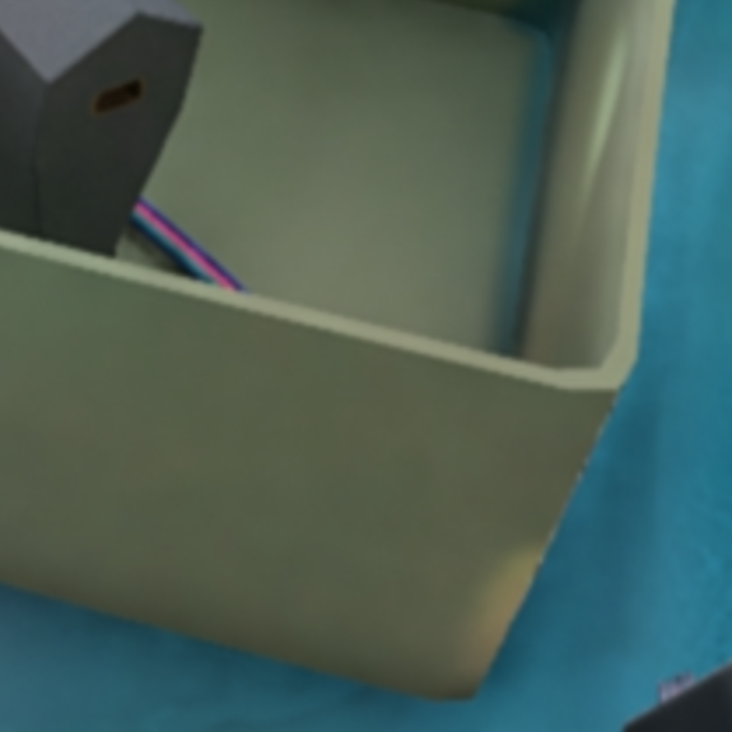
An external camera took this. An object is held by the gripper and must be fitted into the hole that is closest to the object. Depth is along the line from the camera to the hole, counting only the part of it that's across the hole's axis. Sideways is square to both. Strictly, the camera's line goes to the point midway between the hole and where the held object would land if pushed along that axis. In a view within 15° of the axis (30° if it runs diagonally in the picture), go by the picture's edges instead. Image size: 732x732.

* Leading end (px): [674, 676]
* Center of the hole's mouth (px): [118, 96]
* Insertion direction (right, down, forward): [-0.53, -0.69, 0.49]
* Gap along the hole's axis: 109 mm
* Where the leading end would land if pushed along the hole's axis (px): [121, 81]
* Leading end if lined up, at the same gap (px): [665, 689]

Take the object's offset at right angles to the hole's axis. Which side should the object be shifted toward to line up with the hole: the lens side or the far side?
the far side

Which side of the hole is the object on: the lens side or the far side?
the lens side

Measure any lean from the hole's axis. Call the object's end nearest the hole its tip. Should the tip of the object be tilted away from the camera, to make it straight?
Yes

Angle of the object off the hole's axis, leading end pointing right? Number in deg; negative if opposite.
32

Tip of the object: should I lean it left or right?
Left.

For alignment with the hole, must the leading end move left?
Yes
